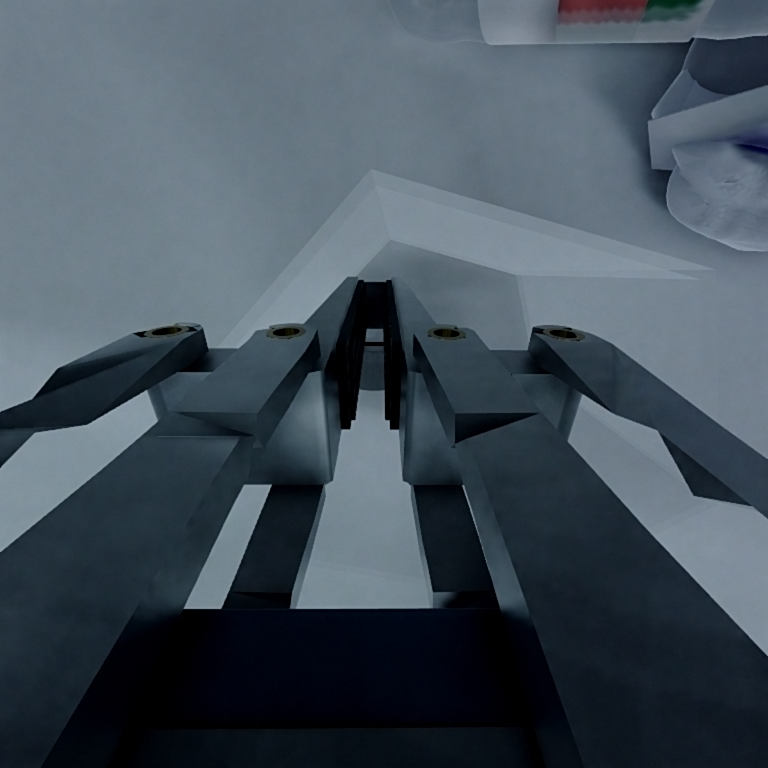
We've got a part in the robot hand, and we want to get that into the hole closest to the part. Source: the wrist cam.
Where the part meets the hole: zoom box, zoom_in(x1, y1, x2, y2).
zoom_in(320, 260, 420, 360)
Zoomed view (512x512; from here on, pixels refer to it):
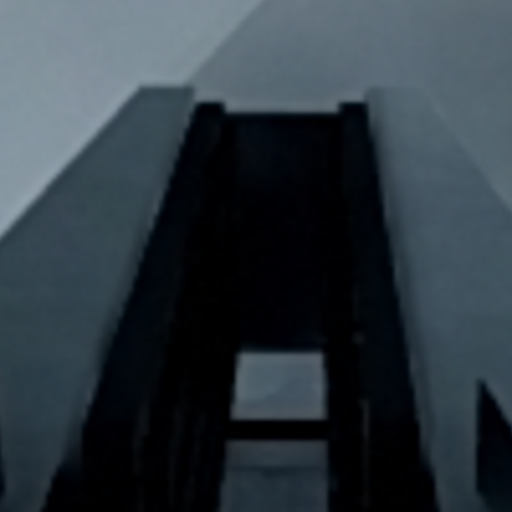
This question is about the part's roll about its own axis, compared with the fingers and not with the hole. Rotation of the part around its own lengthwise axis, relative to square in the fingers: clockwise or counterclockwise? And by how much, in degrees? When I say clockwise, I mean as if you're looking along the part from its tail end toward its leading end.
0°
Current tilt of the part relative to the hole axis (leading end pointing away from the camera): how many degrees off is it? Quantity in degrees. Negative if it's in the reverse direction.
-11
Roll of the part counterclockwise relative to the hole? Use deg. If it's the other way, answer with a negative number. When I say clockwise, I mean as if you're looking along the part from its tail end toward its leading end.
2
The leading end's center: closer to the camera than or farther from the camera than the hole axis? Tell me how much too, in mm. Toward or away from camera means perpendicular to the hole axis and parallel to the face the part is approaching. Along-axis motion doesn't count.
3.3 mm closer
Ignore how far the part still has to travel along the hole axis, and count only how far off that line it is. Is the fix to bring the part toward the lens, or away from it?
Away from the lens, 3.3 mm.
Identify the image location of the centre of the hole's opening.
(283, 429)
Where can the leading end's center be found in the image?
(283, 352)
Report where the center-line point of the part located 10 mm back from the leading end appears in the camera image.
(283, 228)
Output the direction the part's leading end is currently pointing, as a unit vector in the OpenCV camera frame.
[0.00, 0.99, 0.14]
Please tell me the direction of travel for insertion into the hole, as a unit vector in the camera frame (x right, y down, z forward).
[0.00, 0.95, 0.32]
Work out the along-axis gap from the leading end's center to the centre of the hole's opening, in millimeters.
7.1
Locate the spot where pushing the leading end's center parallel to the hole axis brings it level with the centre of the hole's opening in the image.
(284, 437)
